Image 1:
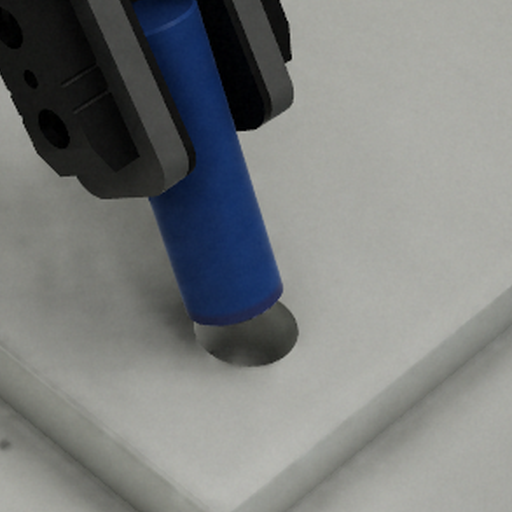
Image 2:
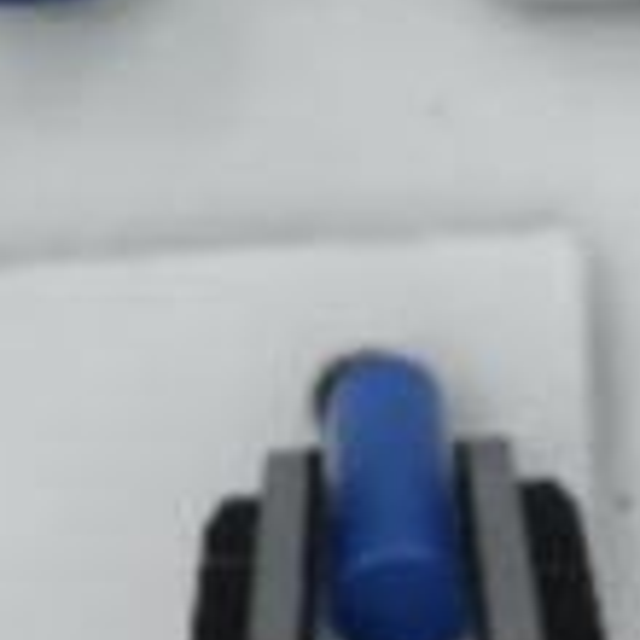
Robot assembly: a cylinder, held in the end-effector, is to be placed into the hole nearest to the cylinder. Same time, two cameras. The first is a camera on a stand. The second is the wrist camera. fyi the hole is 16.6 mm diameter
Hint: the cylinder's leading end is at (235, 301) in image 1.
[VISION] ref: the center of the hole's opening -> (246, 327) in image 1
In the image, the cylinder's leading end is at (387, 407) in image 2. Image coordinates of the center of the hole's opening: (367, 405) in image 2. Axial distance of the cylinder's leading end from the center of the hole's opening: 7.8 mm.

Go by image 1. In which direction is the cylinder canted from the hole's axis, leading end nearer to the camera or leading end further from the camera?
Nearer

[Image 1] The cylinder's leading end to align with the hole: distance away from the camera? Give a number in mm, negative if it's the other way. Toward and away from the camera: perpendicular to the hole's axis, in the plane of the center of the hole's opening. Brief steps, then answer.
Leading end at (235, 301), hole at (246, 327)
Gap along the axis ≈ 7.8 mm
Pushed straight in, it lands at (231, 334)
Its miss has a component of 9.3 px nearer to the camera
Scale that way ≈ 4.47 px/mm
Offset = 9.3 / 4.47 = 2.1 mm
=> 2.1

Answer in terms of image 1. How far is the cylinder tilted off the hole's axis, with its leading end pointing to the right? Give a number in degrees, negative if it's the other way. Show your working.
Leading end at (235, 301)
30 mm back along its center line: (183, 134)
If it were straight, that would be at (253, 160)
The difference has a component of 74.4 px to the left
At about 6.67 px/mm, that's 74.4 / 6.67 = 11.2 mm
Its tail end leans asin(11.2 / 30) = 22° that way, so its leading end points to the right
=> 22
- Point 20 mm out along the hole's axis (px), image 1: (257, 239)
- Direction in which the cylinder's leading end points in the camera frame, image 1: [0.28, 0.86, 0.43]
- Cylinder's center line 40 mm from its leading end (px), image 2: (397, 564)
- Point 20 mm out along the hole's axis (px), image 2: (361, 405)
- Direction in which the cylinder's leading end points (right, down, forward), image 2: [-0.09, -0.52, 0.85]
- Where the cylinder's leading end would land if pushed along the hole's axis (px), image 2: (388, 408)

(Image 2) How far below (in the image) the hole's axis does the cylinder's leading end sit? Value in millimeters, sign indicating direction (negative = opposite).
0.3
